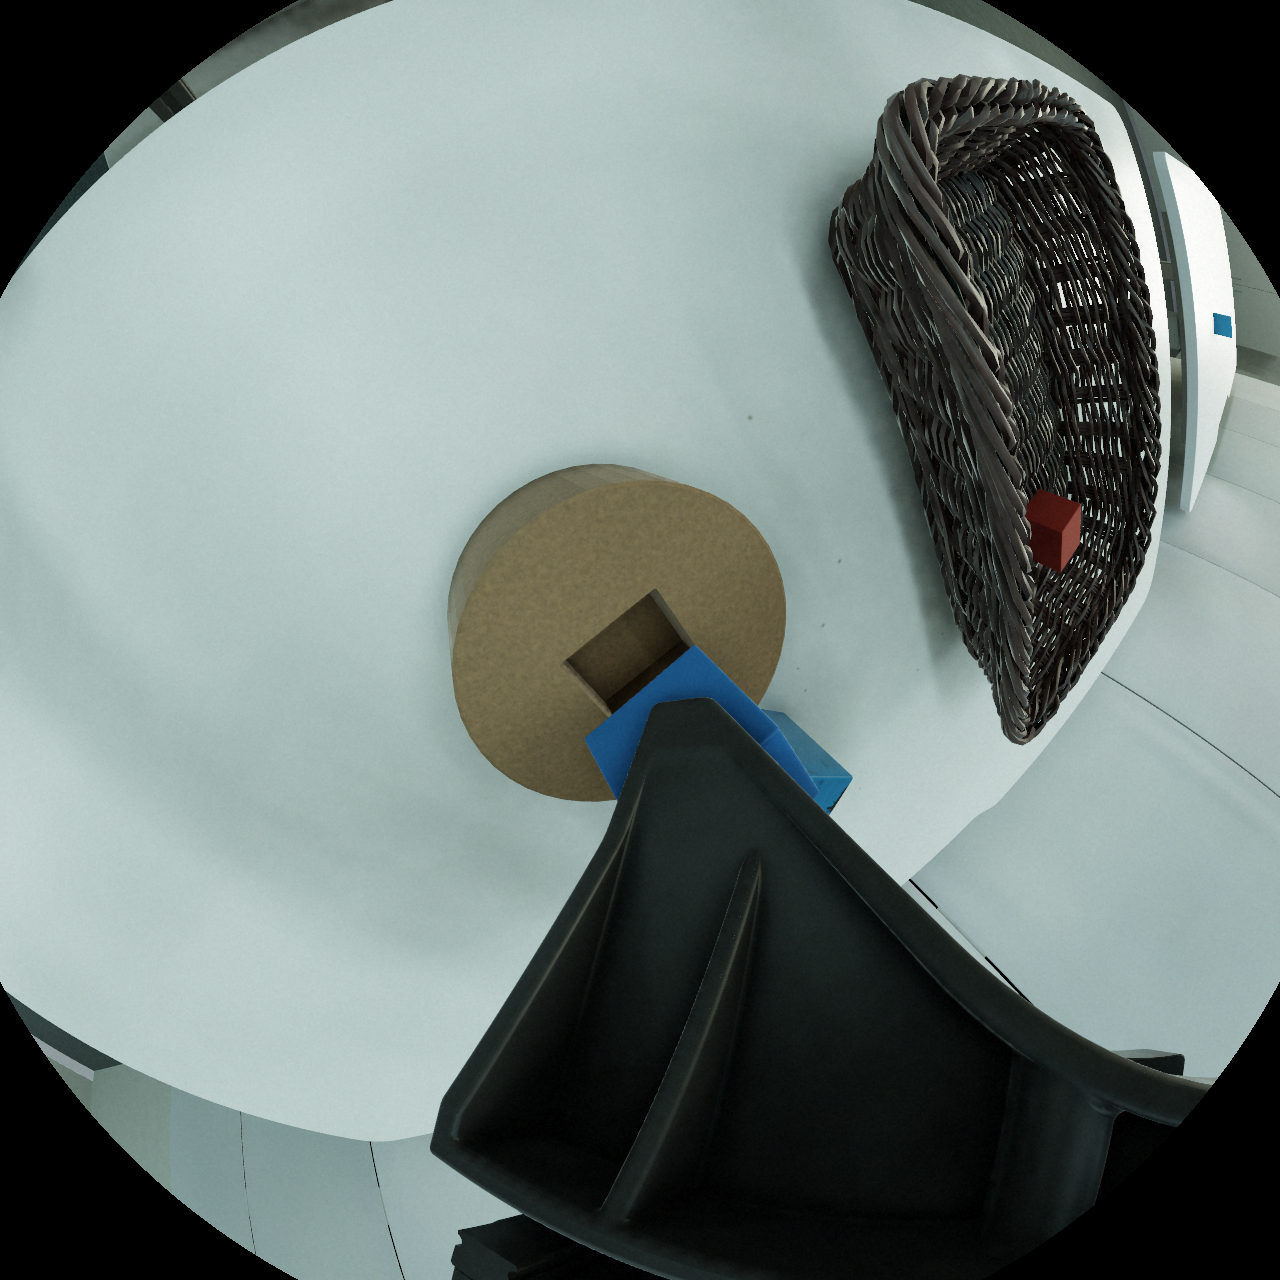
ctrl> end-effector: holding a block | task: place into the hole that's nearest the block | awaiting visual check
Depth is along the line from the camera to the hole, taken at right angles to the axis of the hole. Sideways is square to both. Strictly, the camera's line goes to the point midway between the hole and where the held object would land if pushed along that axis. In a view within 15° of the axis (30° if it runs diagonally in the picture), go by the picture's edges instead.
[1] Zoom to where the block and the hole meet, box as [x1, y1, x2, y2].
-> [480, 550, 840, 910]
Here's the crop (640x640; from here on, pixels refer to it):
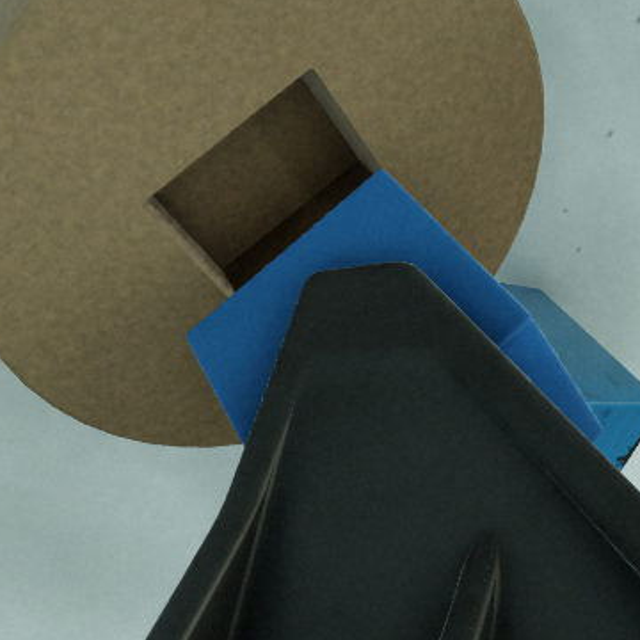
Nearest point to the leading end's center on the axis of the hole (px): (361, 303)
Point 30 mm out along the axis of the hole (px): (373, 319)
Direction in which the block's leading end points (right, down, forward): [-0.41, -0.47, 0.78]
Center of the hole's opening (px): (282, 205)
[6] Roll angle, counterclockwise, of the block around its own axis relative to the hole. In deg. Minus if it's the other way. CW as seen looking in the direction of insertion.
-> 2
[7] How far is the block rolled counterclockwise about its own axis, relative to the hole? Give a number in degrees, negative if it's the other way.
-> 2
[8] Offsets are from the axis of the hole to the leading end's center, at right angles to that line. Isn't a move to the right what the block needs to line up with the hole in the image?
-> Yes
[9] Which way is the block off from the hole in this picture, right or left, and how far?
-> Left, 2.6 mm
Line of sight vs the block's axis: 49°
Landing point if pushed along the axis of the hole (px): (265, 212)
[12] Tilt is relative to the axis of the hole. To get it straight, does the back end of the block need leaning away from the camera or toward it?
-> Toward the camera
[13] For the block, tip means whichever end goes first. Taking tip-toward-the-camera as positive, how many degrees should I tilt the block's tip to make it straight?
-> -5 degrees
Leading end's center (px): (341, 312)
